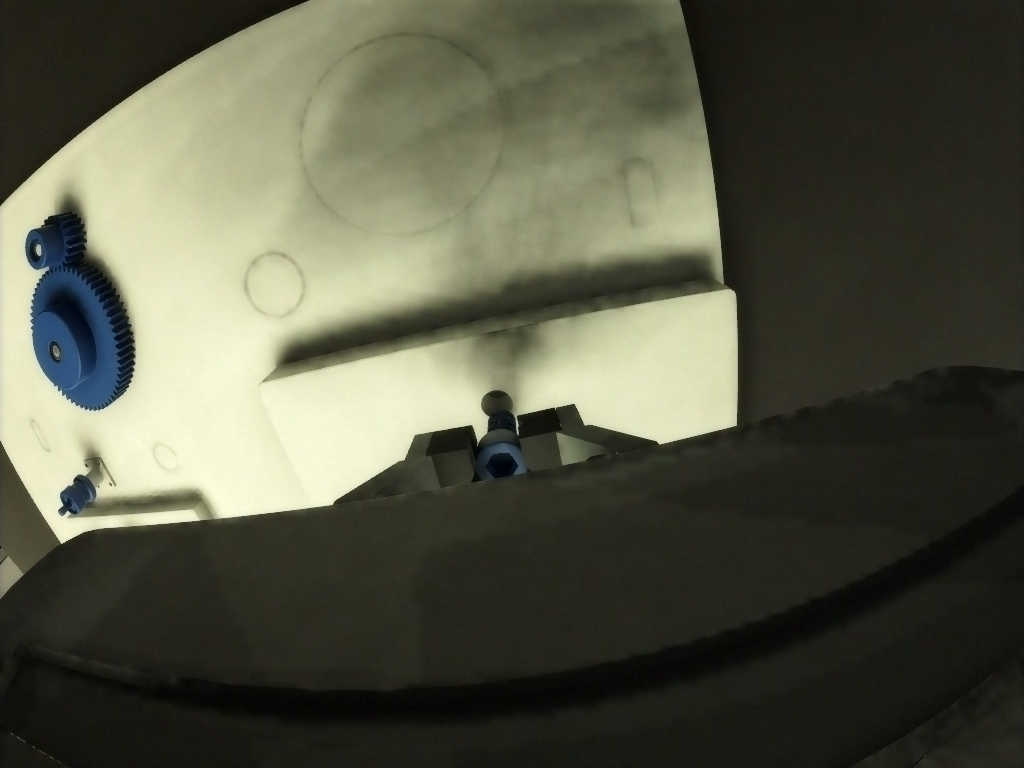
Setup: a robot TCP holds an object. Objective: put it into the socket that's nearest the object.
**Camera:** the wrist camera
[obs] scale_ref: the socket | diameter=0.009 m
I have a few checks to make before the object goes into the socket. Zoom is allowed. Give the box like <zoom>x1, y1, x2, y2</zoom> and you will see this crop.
<zoom>430, 360, 590, 520</zoom>
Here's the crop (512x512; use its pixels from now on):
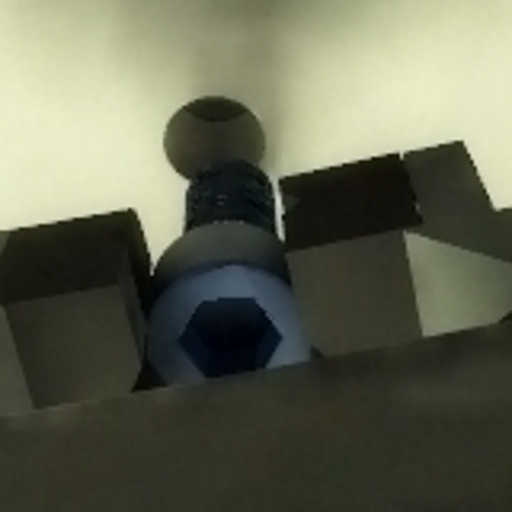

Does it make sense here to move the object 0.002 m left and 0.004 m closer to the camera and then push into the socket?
No. Swing the object's rear end 7 degrees farther from the camera, pivoting on its leading end. Then make that move, and push it straight in.

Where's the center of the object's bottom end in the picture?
[230, 198]

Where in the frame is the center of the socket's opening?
[214, 143]

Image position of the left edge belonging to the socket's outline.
[164, 141]

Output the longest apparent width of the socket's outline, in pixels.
98

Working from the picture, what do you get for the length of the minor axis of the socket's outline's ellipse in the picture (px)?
87

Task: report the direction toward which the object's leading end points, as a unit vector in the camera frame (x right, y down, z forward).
[-0.01, -0.30, 0.95]

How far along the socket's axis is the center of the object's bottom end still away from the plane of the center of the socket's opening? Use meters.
0.004 m

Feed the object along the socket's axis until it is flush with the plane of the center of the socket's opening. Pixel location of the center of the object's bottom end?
[230, 179]
